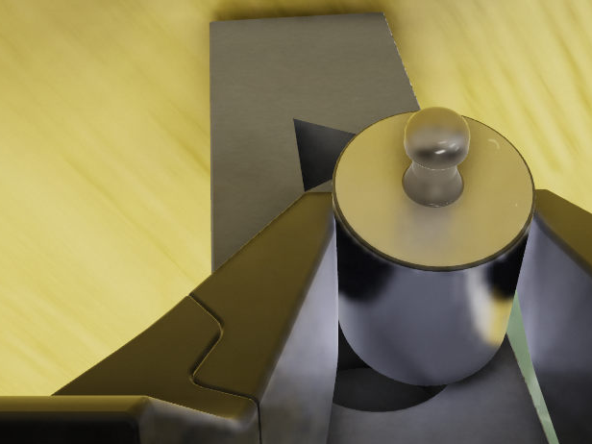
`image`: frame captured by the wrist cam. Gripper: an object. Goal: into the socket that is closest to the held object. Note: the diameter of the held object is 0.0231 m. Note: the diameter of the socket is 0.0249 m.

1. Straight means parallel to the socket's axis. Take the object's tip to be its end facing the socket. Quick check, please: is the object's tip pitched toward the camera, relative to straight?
No
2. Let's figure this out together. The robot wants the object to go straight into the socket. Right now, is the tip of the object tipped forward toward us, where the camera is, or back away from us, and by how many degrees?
Back away from us, 12.8 degrees.
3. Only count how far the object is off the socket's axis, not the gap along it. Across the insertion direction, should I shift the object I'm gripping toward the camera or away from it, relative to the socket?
I should shift it toward the camera.
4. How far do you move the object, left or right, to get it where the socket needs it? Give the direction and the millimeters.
6.4 mm left
